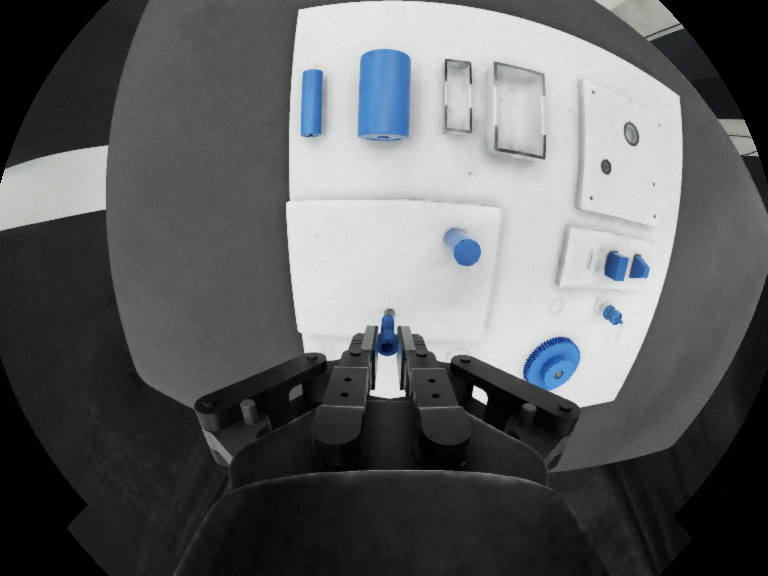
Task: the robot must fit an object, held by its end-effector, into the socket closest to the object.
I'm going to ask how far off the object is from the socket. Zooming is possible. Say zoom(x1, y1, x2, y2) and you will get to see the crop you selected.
zoom(340, 250, 440, 350)
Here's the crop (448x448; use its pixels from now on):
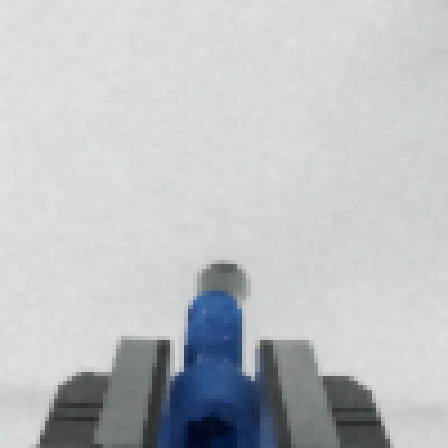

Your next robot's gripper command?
Tilt the object's rear end 5.0° toward the viewer, pivoting on its leading end. Shift the object 0.8 mm to the right and 9.1 mm away from the viewer. Then push it straight in.
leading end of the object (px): [215, 313]
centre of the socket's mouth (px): [223, 286]
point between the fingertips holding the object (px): [214, 429]
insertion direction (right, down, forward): [0.06, -0.37, 0.93]
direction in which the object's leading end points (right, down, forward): [0.03, -0.45, 0.89]
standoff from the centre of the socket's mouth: 26.4 mm
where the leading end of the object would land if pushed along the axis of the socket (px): [222, 237]
